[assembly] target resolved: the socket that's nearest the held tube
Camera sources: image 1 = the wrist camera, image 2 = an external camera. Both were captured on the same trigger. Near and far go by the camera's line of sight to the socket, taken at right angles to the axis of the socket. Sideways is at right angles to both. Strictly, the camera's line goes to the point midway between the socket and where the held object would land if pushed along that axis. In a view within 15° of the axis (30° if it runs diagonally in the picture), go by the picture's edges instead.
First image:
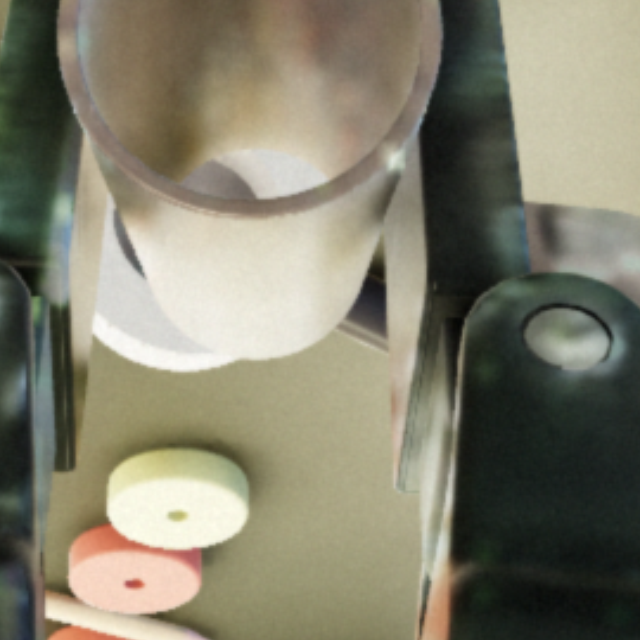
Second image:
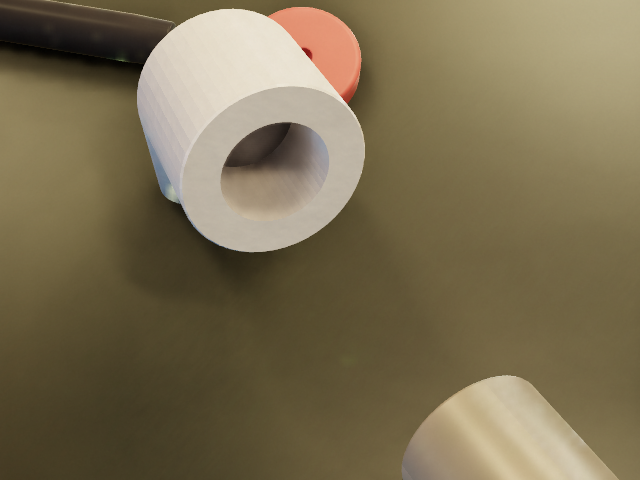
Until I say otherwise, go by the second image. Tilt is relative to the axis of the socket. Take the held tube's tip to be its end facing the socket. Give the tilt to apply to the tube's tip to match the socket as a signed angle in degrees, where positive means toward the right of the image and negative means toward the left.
+5°
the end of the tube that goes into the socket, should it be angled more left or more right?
right
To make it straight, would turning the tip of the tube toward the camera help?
No
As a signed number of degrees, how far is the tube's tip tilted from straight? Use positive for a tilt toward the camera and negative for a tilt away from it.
+3°
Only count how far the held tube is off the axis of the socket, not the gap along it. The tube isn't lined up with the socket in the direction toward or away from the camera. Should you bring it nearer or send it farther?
Farther
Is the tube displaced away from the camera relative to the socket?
No
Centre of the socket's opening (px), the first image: (197, 213)
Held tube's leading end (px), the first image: (256, 247)
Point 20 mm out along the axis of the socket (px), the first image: (204, 195)
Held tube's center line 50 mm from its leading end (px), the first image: (253, 154)
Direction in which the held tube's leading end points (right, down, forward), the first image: [-0.01, 0.14, 0.99]
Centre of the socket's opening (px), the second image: (275, 173)
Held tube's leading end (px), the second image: (470, 437)
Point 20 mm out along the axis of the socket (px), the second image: (305, 219)
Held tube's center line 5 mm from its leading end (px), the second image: (489, 460)
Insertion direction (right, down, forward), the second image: [-0.36, -0.56, 0.74]
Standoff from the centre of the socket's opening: 103.6 mm
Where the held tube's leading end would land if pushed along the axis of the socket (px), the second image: (253, 113)
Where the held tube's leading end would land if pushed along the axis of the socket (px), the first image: (200, 322)
